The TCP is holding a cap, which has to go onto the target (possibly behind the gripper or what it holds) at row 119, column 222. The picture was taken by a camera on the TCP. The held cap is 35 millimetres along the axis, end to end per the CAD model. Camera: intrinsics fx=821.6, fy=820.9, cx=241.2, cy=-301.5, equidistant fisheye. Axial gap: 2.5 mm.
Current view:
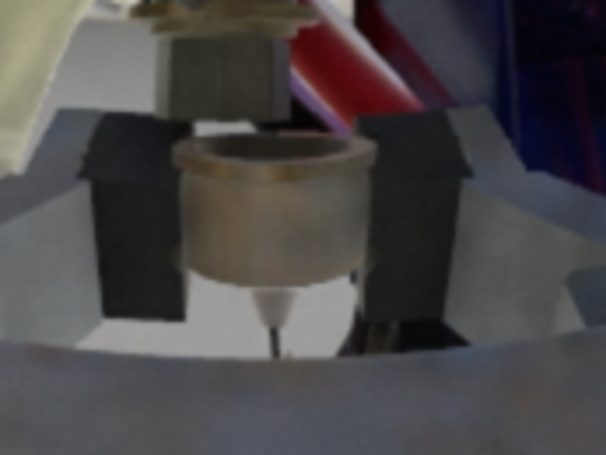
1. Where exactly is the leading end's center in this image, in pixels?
(273, 146)
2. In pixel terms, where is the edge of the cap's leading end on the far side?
(271, 131)
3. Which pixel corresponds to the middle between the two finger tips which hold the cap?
(272, 162)
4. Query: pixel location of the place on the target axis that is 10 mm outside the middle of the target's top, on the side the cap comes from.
(221, 212)
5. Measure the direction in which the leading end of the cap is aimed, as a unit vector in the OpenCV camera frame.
[0.00, -0.93, 0.37]
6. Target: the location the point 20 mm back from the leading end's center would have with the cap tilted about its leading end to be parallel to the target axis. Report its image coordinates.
(272, 336)
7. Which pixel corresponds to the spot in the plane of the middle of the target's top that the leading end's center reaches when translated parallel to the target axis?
(273, 121)
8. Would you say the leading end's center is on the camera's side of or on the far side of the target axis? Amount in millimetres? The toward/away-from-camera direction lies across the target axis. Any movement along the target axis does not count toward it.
Can't tell exactly from this view: probably between 20 mm to the camera's side and 9 mm to the far side. A closer look or another angle would help.
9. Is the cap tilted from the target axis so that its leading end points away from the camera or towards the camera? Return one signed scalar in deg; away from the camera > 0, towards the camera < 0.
-5
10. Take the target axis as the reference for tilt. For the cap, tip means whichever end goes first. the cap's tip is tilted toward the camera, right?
yes
